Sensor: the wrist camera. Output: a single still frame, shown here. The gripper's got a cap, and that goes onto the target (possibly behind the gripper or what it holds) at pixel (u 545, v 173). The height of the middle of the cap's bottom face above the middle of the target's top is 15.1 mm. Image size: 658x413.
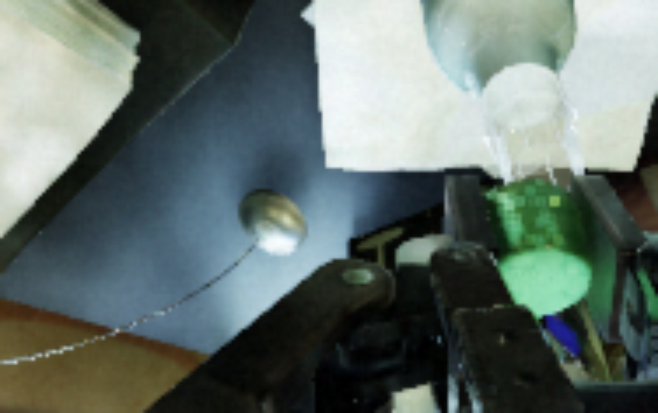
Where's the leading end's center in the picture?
(522, 218)
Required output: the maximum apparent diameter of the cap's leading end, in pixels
109 px
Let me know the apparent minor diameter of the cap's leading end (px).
74 px
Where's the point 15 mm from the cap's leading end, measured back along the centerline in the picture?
(534, 267)
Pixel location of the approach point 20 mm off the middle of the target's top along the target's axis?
(562, 232)
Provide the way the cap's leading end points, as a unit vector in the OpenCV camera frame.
[-0.06, -0.66, 0.75]
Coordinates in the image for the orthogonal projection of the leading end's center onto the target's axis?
(558, 217)
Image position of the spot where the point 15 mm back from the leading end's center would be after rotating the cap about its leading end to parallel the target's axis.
(534, 268)
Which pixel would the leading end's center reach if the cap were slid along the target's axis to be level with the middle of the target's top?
(511, 174)
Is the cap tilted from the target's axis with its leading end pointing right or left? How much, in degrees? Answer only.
right, 1 deg
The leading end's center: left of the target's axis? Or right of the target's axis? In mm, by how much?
left, 8.0 mm
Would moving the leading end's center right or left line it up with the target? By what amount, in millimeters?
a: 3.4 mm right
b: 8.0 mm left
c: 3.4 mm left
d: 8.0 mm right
d
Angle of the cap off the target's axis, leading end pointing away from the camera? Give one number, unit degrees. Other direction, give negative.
1
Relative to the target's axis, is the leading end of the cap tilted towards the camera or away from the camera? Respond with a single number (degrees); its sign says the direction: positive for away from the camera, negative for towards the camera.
1
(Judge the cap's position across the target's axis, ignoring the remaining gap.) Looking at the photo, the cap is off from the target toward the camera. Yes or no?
Yes
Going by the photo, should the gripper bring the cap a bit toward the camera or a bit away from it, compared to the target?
A bit away from the camera, 2.8 mm.
